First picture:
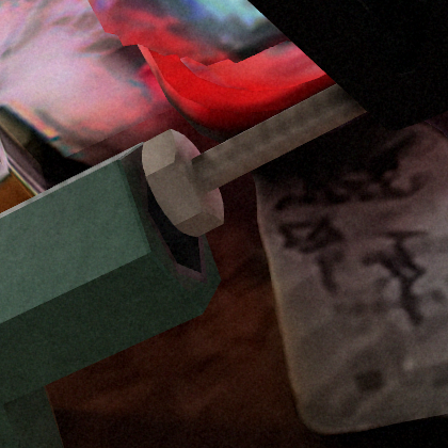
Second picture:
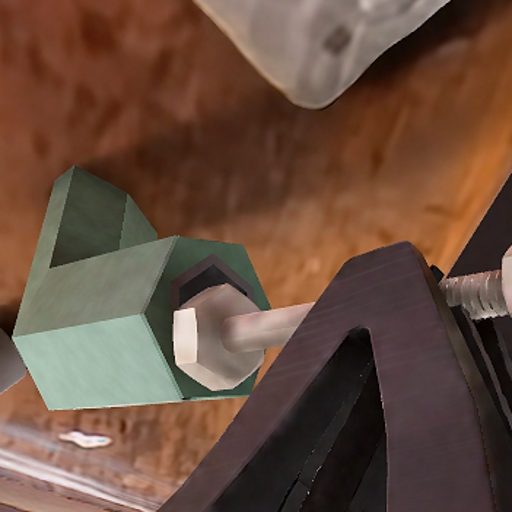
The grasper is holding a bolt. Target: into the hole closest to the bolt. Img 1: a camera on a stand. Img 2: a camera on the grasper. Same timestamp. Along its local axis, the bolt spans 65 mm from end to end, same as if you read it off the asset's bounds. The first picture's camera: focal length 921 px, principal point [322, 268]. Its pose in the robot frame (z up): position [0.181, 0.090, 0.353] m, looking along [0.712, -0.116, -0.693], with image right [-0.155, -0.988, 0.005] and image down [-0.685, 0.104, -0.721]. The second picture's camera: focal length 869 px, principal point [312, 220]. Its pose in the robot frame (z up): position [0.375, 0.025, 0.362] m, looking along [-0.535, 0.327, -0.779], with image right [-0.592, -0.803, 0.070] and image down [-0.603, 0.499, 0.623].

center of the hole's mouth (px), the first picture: [174, 224]
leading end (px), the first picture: [166, 192]
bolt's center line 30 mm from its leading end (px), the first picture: [335, 106]
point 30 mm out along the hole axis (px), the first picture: [341, 144]
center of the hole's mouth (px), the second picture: [215, 317]
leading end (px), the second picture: [207, 339]
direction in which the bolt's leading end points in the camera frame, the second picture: [-0.74, 0.19, 0.65]
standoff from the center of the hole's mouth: 0.0019 m
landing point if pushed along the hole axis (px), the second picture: [199, 340]
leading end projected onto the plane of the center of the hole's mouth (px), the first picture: [156, 197]
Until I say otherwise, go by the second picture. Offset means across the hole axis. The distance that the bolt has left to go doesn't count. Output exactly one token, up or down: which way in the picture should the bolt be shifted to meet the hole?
up
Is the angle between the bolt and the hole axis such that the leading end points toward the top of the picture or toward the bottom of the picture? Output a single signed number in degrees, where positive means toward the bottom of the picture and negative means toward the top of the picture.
+1
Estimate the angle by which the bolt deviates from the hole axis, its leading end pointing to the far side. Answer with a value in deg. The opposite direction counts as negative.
+1
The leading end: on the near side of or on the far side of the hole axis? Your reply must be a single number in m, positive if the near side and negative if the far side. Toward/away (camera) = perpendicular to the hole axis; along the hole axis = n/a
+0.0043
